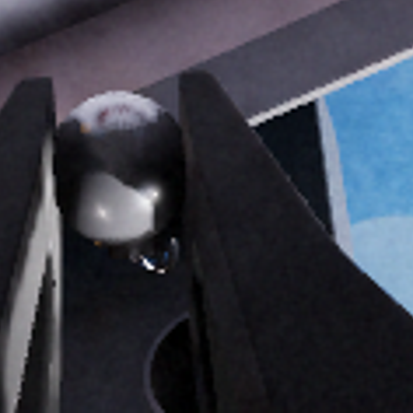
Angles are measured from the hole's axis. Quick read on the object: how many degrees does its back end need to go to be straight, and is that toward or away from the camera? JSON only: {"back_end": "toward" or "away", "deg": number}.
{"back_end": "away", "deg": 4}
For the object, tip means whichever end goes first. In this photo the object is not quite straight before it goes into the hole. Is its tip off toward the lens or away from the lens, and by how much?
Away from the lens, 4°
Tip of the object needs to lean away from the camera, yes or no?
No
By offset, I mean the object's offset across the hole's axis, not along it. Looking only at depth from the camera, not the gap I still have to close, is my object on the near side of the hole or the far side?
It's on the near side.
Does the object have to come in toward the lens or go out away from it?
out
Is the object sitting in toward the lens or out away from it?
in
